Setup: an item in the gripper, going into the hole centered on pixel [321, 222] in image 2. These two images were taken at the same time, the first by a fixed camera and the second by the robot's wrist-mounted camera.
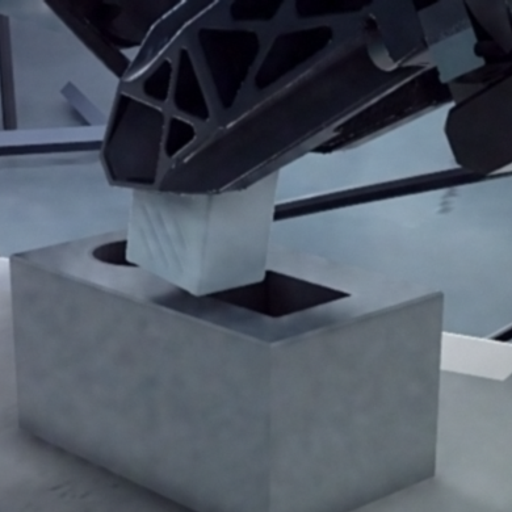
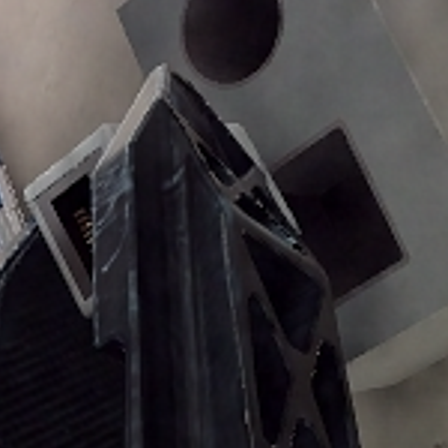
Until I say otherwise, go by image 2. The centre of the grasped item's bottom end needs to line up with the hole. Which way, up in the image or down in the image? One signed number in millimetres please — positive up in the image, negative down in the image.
-1.8
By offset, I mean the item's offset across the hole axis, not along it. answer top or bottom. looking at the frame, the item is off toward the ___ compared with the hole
top
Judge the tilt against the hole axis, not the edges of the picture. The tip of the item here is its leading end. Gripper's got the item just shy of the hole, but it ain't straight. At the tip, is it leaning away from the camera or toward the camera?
Away
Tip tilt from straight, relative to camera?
6° away from the camera.
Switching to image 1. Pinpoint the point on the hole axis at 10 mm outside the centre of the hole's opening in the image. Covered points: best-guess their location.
[271, 238]
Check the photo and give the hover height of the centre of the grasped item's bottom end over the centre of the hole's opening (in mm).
4.2
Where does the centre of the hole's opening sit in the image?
[271, 292]
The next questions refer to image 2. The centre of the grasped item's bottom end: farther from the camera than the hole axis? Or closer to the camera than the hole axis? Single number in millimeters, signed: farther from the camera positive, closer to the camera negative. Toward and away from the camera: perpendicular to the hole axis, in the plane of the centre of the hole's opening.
13.5
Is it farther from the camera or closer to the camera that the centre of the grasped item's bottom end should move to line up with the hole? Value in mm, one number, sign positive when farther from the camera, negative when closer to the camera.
-13.5
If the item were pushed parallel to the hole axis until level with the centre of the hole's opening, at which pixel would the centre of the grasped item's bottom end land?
[248, 206]
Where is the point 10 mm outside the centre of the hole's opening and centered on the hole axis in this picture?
[284, 220]
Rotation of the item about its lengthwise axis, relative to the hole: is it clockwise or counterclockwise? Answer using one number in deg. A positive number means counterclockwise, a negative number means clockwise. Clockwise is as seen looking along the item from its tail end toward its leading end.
1
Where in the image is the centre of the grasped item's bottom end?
[232, 205]
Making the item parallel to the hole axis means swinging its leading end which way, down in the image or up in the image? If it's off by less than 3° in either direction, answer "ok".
down
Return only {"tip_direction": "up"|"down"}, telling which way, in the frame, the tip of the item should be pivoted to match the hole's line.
{"tip_direction": "down"}
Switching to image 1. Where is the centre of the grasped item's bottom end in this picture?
[194, 271]
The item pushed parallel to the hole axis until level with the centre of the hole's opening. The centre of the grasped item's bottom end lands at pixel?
[194, 294]
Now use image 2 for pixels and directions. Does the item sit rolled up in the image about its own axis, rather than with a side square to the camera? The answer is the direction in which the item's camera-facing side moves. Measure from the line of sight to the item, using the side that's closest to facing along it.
yes
